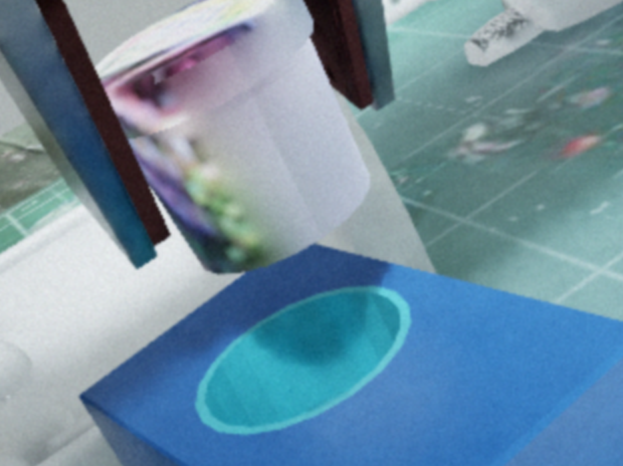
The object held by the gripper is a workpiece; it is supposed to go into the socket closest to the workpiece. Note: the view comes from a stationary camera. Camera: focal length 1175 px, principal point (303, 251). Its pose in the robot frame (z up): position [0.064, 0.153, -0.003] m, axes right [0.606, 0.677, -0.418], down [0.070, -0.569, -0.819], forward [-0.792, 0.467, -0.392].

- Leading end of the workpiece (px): (283, 217)
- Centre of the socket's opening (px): (301, 355)
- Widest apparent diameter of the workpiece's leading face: 191 px
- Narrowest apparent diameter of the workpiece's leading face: 70 px
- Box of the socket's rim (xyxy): [205, 292, 400, 426]
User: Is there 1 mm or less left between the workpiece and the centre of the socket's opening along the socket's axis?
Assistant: No
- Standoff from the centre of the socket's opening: 18 mm
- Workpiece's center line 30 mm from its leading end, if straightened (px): (190, 35)
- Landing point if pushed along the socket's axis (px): (333, 314)
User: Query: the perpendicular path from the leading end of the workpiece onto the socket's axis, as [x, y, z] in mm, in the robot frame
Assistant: [2.7, -9.6, 0.0]
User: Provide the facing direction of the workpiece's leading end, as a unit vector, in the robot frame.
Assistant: [0.00, 0.02, -1.00]
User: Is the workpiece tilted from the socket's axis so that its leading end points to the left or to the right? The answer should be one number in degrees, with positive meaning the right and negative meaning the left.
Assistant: +1.2
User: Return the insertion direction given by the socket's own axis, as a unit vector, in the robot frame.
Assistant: [0.00, 0.00, -1.00]
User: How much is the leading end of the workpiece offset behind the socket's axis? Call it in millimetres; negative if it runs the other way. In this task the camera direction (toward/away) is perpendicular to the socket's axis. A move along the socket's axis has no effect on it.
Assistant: +7
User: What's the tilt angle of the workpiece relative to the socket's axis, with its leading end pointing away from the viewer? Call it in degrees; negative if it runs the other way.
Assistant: +0.4
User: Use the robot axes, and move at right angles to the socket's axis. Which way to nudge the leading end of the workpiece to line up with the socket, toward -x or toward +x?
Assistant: +x
